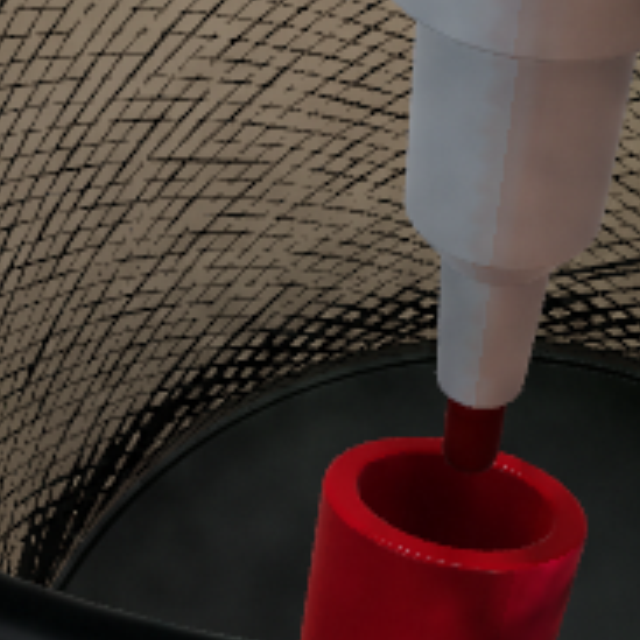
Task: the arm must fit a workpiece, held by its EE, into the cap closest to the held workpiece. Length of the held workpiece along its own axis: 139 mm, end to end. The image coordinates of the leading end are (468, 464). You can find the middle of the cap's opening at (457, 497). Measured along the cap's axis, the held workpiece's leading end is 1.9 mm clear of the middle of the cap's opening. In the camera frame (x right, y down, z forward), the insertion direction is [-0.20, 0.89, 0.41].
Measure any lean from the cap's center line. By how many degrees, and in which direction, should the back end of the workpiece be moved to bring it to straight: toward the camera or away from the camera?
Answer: 18°, away from the camera
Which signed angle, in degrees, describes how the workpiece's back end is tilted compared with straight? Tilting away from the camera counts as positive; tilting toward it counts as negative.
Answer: -18°
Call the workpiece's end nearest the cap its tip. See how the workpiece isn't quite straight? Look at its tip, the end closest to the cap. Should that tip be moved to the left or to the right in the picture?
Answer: Left
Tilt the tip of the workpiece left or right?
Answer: Left
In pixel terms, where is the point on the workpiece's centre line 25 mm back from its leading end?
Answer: (513, 131)
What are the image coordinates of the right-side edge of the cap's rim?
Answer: (555, 518)
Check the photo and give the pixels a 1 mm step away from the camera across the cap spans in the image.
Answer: 7.3
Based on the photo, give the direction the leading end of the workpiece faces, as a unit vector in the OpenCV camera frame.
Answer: [-0.10, 0.73, 0.67]
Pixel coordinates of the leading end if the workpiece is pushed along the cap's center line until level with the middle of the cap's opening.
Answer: (462, 490)
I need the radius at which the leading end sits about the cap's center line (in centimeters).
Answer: 0.10 cm
